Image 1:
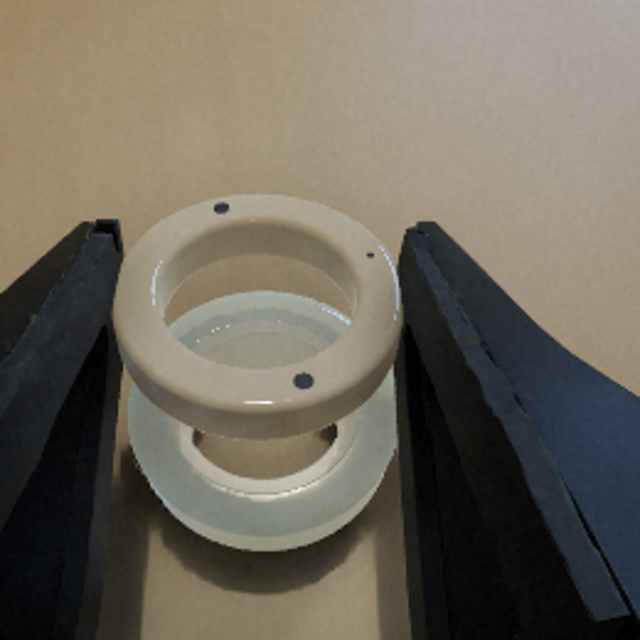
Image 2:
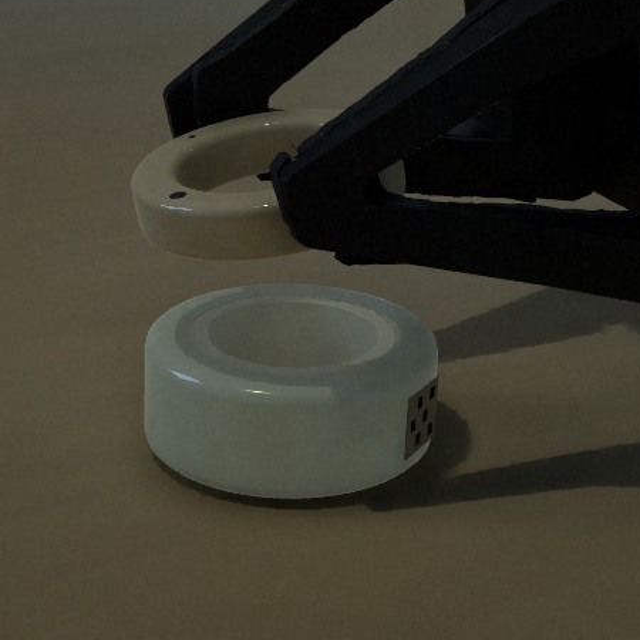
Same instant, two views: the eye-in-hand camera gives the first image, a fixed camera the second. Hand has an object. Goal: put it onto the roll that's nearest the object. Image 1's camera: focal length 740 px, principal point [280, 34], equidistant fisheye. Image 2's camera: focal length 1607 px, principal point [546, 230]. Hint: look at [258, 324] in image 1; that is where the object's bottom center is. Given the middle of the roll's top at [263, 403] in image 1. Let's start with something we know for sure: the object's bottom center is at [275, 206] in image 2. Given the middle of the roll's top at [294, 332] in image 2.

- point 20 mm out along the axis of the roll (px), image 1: [260, 351]
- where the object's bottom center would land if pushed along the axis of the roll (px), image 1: [261, 381]
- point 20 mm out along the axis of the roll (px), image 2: [298, 207]
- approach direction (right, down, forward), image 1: [0.00, 0.76, 0.65]
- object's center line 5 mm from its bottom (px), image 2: [269, 174]
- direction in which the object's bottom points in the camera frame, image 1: [-0.01, 0.88, 0.48]
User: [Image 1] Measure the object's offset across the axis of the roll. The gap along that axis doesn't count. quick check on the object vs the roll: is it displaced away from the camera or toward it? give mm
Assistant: away from the camera, 3.9 mm
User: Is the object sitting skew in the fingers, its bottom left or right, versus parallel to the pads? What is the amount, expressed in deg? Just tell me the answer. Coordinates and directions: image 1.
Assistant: 0 degrees
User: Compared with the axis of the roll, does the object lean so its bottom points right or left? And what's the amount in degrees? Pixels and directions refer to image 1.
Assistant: 1 degree left
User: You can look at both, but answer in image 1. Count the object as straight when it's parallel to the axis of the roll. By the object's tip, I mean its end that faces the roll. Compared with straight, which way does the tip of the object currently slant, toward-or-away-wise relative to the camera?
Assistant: Toward the camera
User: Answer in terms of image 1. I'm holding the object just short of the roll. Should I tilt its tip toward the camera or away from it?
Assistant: Away from the camera.
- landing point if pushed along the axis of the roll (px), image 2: [270, 336]
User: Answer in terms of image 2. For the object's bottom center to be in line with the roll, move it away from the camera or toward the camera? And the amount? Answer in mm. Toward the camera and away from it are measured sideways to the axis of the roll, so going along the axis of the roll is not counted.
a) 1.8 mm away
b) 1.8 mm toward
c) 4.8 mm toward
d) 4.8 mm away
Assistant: a
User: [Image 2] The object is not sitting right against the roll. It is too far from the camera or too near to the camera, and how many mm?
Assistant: Too near to the camera, by 1.8 mm.
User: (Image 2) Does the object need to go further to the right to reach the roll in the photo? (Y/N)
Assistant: Y
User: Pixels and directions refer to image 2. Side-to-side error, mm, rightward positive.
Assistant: -3.4 mm
